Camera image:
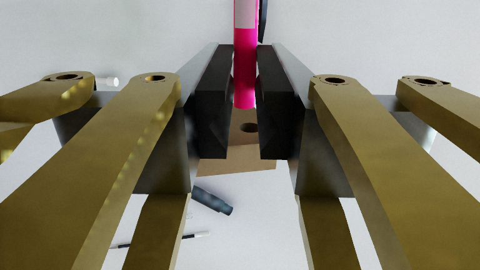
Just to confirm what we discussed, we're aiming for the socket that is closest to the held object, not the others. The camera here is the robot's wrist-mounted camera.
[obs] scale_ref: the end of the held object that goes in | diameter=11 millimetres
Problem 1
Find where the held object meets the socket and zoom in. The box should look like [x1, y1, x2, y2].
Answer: [190, 0, 360, 170]
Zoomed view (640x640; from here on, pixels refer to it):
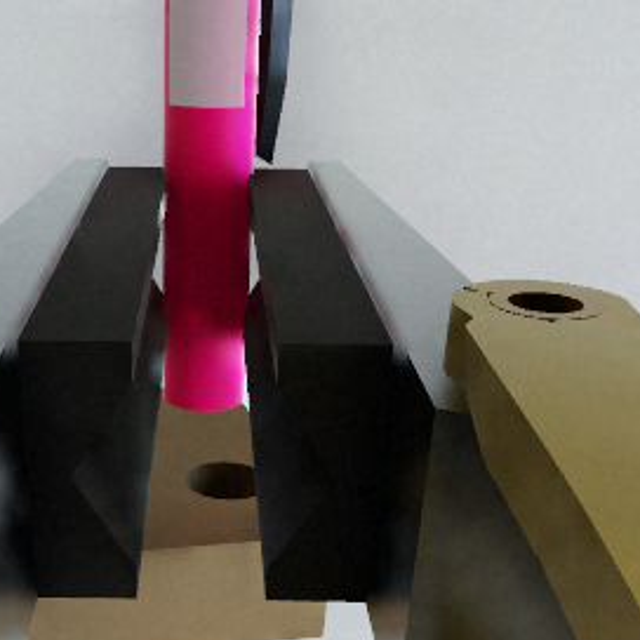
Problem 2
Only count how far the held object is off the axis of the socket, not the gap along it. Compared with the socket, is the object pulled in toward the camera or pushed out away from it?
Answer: Pulled in
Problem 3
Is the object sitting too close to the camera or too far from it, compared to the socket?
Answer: Too close
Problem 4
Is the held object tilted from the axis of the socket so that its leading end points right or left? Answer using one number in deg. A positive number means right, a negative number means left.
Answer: 1
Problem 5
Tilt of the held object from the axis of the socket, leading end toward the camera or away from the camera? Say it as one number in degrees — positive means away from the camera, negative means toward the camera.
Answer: -1
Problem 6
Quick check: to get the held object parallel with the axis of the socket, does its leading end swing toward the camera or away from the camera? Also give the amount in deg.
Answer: 1° away
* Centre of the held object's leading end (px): [203, 396]
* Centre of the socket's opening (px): [227, 480]
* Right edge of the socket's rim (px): [269, 482]
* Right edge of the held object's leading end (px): [244, 397]
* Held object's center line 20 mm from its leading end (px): [206, 247]
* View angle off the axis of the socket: 64°
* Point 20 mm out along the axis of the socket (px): [233, 350]
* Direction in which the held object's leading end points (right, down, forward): [-0.01, 0.89, 0.46]
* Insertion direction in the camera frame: [-0.03, 0.88, 0.47]
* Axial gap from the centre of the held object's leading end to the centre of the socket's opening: 15.6 mm
